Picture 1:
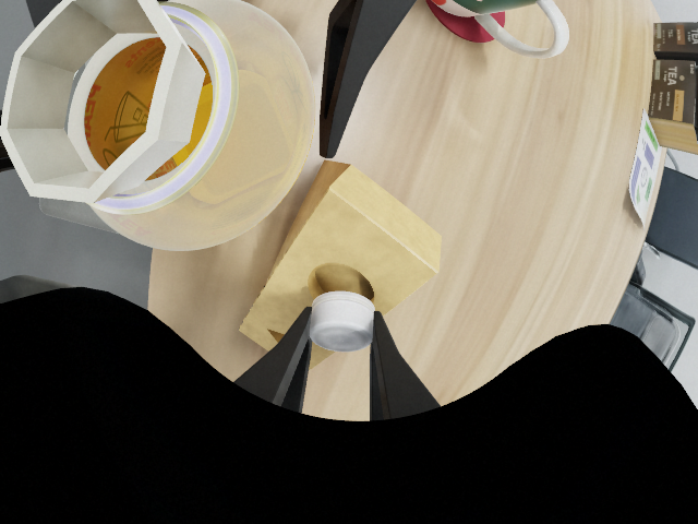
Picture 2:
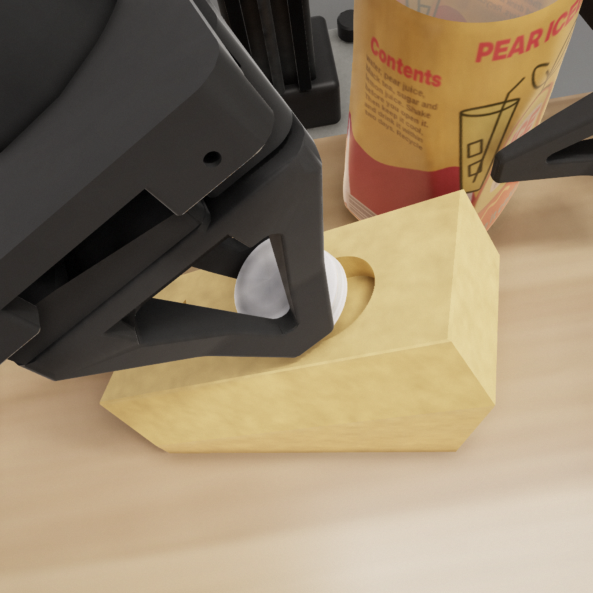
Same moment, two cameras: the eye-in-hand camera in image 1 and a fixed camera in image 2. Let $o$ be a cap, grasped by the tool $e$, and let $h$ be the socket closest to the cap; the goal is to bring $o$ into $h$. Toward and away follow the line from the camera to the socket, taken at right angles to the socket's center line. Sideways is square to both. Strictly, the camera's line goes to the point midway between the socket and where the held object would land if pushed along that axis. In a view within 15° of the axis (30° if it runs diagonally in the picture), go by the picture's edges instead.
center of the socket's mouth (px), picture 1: [340, 291]
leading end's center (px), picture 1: [343, 309]
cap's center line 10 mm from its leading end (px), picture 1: [341, 328]
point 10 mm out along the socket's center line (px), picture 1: [333, 305]
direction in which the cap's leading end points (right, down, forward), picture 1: [0.06, -0.75, 0.66]
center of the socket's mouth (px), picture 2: [324, 298]
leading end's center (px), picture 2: [305, 299]
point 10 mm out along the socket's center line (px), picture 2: [307, 277]
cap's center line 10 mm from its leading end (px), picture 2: [283, 287]
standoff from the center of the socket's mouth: 7 mm
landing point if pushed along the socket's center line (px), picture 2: [317, 313]
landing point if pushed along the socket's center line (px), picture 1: [347, 299]
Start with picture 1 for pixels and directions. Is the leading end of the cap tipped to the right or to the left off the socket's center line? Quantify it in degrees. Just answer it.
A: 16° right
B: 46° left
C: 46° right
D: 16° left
D
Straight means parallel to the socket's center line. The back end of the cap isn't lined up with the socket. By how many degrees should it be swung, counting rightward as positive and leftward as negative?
-16°
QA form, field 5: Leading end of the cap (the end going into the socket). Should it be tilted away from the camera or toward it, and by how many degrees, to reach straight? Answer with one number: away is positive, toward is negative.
8°
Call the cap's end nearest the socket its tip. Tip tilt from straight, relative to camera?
8° toward the camera.
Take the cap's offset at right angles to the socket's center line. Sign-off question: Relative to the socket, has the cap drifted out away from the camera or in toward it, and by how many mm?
Out away from the camera, 3 mm
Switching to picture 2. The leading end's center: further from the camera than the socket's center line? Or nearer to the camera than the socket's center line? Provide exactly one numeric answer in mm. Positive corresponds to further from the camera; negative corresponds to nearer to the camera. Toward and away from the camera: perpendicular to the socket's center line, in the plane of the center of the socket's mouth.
-3
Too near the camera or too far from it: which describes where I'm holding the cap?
Too near the camera.
